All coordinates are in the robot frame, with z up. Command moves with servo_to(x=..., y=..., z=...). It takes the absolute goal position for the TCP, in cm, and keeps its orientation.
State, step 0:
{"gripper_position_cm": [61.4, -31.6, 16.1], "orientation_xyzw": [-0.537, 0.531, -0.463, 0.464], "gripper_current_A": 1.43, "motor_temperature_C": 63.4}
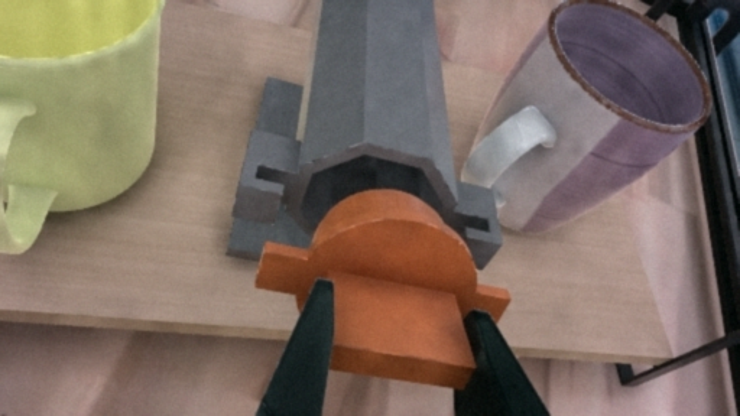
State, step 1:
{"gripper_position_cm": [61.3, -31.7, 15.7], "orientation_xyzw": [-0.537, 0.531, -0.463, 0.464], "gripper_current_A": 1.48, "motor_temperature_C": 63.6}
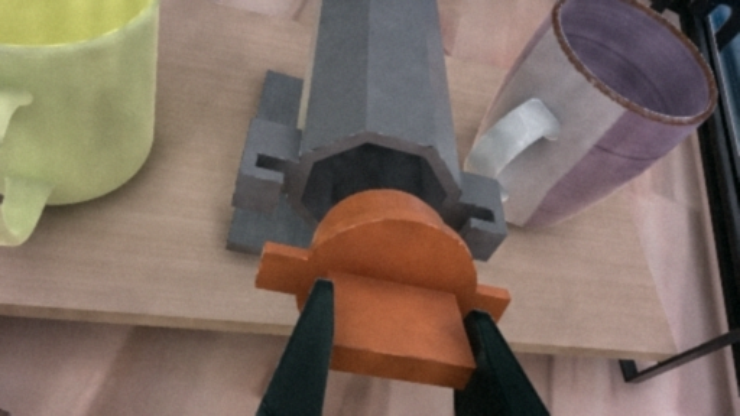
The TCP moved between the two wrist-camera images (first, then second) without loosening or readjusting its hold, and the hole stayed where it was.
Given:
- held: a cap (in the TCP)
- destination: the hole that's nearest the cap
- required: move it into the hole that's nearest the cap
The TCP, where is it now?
[61.3, -31.7, 15.7]
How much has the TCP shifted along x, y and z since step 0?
[-0.1, -0.1, -0.4]
